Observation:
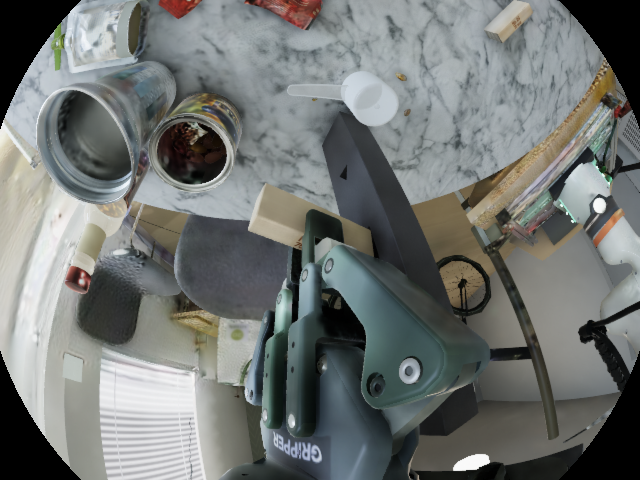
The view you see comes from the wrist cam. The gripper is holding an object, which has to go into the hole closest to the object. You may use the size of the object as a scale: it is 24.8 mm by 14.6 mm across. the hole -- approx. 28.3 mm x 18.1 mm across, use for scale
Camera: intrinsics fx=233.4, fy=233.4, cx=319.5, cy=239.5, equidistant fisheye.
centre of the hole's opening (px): (367, 250)

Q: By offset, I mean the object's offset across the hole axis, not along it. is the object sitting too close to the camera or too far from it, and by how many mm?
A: too close to the camera, 4.4 mm

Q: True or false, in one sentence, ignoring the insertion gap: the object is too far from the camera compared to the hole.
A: False, it is not too far from the camera.

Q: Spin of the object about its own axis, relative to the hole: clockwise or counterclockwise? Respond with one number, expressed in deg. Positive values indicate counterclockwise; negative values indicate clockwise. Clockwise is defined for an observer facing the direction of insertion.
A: -1
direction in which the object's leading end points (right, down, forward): [0.85, 0.34, 0.40]
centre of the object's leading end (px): (365, 250)
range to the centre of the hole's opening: 15.9 cm
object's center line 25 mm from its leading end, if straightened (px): (331, 246)
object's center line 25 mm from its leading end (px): (334, 237)
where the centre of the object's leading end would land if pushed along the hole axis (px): (371, 251)

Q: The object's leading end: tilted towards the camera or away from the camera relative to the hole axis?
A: away

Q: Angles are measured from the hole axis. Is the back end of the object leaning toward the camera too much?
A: Yes
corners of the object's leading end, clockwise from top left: (357, 241), (371, 230), (375, 261), (360, 271)
